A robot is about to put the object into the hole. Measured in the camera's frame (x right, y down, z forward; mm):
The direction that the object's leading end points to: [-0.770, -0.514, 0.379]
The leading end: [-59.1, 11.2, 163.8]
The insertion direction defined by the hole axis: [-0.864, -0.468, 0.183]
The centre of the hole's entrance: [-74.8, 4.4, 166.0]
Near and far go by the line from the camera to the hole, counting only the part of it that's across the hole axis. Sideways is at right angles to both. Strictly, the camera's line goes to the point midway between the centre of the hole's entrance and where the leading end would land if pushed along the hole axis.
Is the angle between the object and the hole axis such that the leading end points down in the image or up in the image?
up

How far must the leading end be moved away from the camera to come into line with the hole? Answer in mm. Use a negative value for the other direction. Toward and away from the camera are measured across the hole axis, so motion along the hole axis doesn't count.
-0.5

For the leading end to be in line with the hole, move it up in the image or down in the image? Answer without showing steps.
down

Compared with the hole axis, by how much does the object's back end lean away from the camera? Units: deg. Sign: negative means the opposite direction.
-10.2
